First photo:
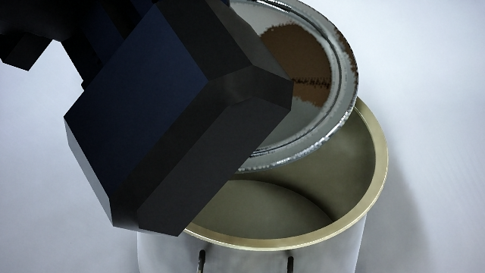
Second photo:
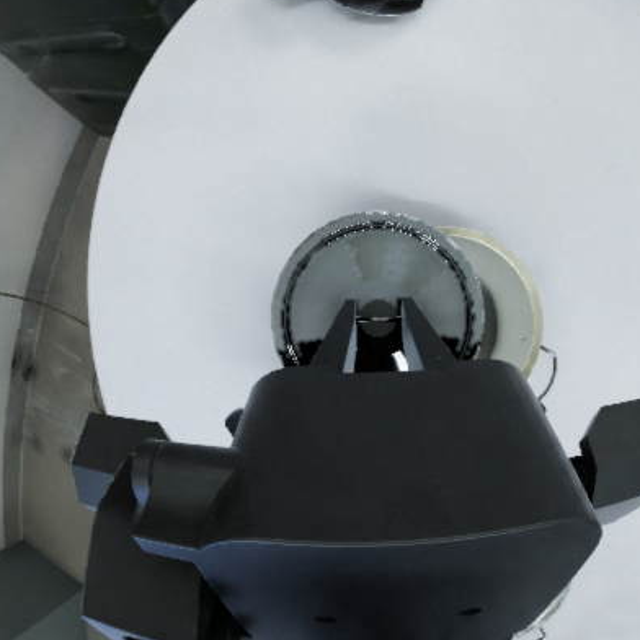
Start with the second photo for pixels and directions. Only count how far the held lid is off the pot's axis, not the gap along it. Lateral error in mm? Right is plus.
-33.6 mm
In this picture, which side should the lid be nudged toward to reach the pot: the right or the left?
It should be nudged toward the right.
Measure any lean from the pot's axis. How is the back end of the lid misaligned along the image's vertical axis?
Tilted down
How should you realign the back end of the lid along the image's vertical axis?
Tilt it up
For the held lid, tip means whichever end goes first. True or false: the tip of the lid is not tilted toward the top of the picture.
False
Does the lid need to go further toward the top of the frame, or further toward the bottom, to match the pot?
Further toward the bottom
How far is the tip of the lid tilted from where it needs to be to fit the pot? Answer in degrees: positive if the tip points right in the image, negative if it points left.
-1.5°
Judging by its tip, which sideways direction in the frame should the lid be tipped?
Right
